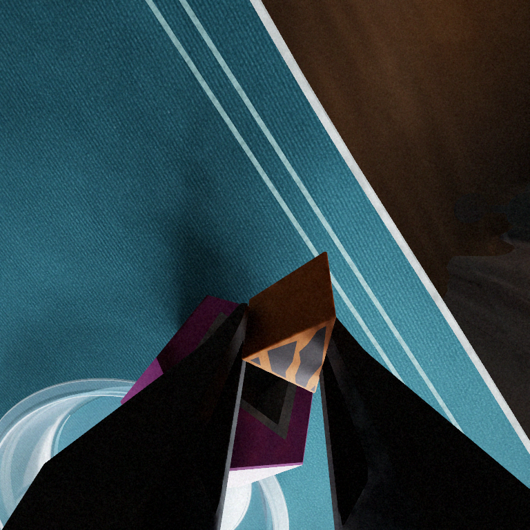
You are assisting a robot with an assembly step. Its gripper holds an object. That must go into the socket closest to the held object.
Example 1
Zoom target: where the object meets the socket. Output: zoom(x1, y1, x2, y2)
zoom(90, 230, 390, 530)
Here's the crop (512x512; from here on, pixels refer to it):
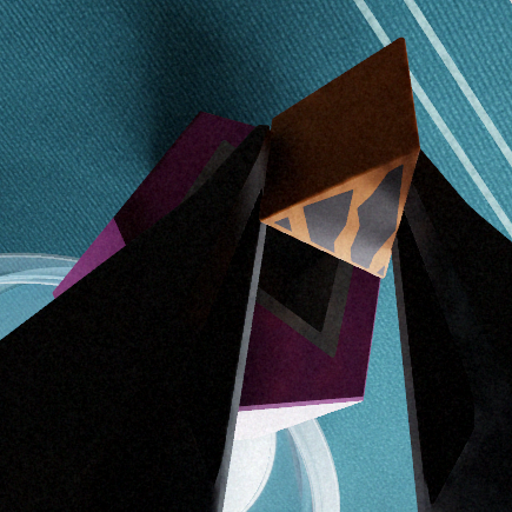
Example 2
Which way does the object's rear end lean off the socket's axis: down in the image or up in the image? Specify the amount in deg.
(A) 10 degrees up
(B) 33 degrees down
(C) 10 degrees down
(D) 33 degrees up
C
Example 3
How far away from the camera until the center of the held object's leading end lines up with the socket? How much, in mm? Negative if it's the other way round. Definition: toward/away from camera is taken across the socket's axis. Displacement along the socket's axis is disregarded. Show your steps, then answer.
Leading end at (326, 198), socket at (273, 238)
Gap along the axis ≈ 19.9 mm
Pushed straight in, it lands at (282, 231)
Its miss has a component of 11.5 px farther from the camera
Scale that way ≈ 2.8 px/mm
Offset = 11.5 / 2.8 = 4.1 mm
Answer: -4.1
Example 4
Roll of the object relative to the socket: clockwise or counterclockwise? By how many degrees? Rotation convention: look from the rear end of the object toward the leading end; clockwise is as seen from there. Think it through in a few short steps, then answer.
Across its leading end, its midline runs from (324, 253) to (327, 152)
Matched to the socket, that would run from (310, 242) to (339, 161)
So it's rolled about 20° counterclockwise
Answer: counterclockwise, 20 degrees
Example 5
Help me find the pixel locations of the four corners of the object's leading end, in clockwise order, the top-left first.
(270, 117), (376, 182), (381, 279), (256, 221)
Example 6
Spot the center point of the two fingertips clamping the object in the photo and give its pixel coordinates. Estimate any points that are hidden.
(329, 147)
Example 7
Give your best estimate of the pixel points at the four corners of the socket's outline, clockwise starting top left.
(232, 156), (343, 242), (321, 333), (185, 232)
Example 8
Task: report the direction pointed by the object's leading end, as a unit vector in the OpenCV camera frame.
[-0.69, 0.48, 0.55]
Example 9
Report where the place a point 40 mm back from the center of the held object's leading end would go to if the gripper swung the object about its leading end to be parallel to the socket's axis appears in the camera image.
(442, 109)
